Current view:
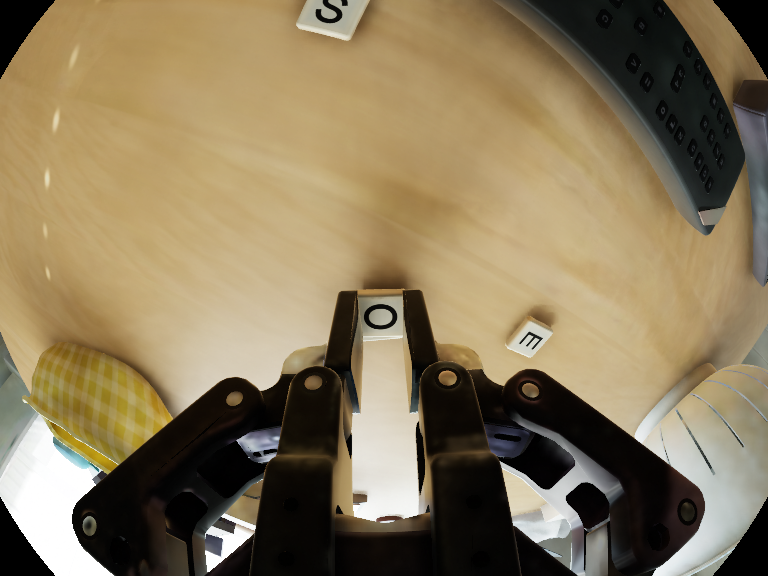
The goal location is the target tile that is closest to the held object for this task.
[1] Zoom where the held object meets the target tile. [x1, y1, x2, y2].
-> [290, 240, 450, 400]
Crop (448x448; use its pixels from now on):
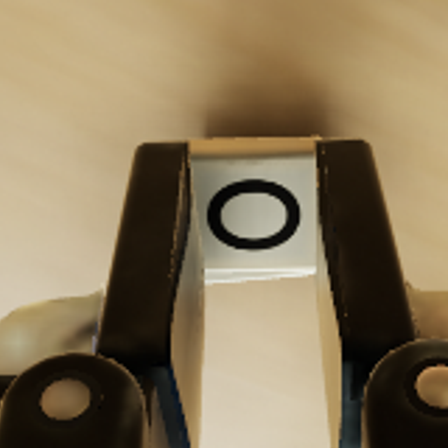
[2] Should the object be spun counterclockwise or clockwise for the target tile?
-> Counterclockwise
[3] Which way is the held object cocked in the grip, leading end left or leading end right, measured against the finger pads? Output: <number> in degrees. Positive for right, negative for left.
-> 0
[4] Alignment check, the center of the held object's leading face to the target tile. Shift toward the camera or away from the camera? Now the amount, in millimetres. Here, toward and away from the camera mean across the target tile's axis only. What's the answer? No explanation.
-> away, 8 mm
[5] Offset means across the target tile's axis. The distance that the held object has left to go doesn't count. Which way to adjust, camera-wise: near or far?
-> Far.
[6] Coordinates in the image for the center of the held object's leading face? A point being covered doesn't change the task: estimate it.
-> [254, 198]
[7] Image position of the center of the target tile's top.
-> [254, 231]
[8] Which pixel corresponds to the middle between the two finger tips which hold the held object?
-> [253, 202]
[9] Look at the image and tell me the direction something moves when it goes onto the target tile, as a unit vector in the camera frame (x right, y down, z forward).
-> [-0.02, -0.50, 0.87]
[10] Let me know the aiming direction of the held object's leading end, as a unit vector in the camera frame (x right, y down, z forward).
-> [-0.02, -0.49, 0.87]
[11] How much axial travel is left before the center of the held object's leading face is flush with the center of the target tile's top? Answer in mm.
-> 4 mm
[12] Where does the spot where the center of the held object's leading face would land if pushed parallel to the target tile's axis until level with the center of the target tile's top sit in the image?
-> [253, 180]
